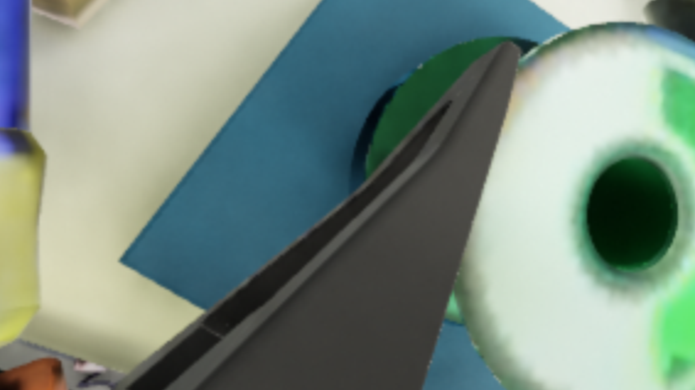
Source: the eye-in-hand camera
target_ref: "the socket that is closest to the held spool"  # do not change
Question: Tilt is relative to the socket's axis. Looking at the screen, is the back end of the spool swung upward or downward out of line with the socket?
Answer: downward

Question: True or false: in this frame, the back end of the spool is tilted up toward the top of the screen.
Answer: False

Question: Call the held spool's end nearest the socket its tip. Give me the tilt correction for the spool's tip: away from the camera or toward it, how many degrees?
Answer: Toward the camera, 6°

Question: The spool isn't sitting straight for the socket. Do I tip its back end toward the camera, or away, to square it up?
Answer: Away
